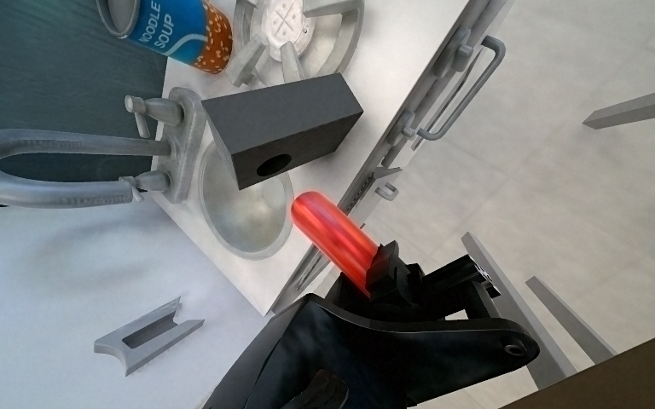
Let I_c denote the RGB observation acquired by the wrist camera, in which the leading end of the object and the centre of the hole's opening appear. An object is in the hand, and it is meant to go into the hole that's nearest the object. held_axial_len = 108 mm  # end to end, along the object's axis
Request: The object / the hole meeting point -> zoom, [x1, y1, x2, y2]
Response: [170, 100, 410, 340]
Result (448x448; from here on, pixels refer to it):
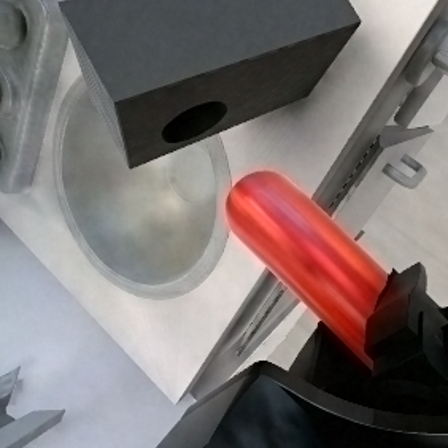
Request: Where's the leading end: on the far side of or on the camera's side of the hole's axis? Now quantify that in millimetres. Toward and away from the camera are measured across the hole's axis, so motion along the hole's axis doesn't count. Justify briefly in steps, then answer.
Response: Leading end at (237, 182), hole at (195, 123)
Gap along the axis ≈ 29.3 mm
Pushed straight in, it lands at (194, 107)
Its miss has a component of 13.7 px towards the camera
Scale that way ≈ 1.08 px/mm
Offset = 13.7 / 1.08 = 12.7 mm
Answer: camera's side, 12.7 mm
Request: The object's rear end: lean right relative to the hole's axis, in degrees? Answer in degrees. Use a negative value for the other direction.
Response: 15
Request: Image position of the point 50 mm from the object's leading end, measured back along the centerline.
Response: (345, 289)
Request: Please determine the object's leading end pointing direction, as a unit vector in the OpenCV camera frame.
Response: [-0.71, -0.70, 0.03]
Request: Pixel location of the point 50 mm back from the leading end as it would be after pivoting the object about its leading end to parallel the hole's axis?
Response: (313, 316)
